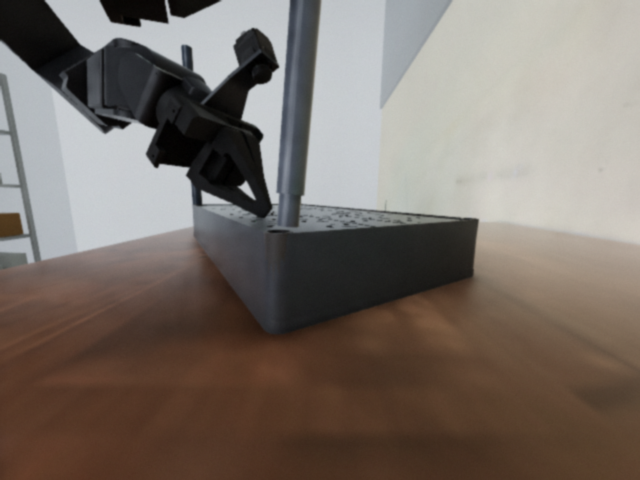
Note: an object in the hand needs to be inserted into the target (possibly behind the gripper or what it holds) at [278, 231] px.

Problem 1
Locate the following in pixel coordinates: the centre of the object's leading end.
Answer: (287, 225)
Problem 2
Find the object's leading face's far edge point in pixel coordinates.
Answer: (287, 224)
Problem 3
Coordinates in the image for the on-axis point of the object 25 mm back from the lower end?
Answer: (291, 181)
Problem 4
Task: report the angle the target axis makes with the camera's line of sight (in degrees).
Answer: 81.6
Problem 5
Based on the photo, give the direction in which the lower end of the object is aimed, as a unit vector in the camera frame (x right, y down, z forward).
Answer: [-0.10, 0.98, 0.15]
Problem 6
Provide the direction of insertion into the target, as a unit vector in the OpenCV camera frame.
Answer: [-0.02, 0.98, 0.18]
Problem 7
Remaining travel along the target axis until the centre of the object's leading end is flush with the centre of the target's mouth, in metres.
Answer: 0.0030 m
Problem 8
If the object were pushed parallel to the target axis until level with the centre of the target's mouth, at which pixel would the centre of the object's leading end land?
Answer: (287, 231)
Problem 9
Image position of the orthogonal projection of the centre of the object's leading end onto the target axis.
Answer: (278, 226)
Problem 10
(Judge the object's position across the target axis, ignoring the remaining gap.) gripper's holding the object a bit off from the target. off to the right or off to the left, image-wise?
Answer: to the right
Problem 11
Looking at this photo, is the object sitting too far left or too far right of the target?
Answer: It's sitting too far right.
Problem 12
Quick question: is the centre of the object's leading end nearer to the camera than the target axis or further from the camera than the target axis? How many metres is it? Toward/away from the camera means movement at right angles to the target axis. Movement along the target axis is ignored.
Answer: Unclear from this view: somewhere between 0.0100 m nearer and 0.0070 m further. I'd look again from closer, or from another side.
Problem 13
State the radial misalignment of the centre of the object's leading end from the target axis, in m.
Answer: 0.0055
